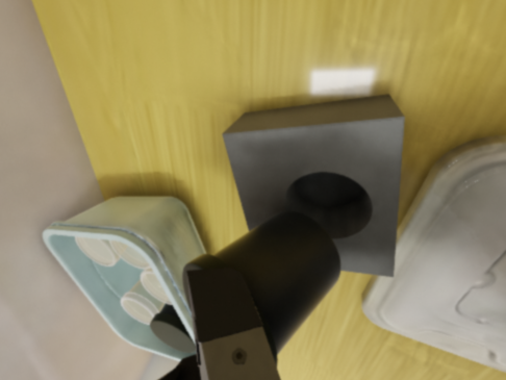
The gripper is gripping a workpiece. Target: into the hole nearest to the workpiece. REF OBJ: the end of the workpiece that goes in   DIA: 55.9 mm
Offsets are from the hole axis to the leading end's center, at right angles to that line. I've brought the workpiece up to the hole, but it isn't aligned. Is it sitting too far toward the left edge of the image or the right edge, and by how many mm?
The left edge, 12 mm

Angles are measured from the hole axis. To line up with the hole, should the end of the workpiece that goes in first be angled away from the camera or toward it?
toward

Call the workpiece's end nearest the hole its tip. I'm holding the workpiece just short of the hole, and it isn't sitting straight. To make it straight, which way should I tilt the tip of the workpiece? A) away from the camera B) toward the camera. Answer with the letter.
B

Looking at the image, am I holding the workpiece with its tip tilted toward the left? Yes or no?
No

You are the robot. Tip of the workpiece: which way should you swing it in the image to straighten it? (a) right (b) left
b

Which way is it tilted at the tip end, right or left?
right

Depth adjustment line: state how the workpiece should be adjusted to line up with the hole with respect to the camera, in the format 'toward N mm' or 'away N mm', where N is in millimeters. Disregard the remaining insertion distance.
toward 22 mm

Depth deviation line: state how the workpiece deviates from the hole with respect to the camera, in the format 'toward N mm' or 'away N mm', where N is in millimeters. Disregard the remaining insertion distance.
away 22 mm
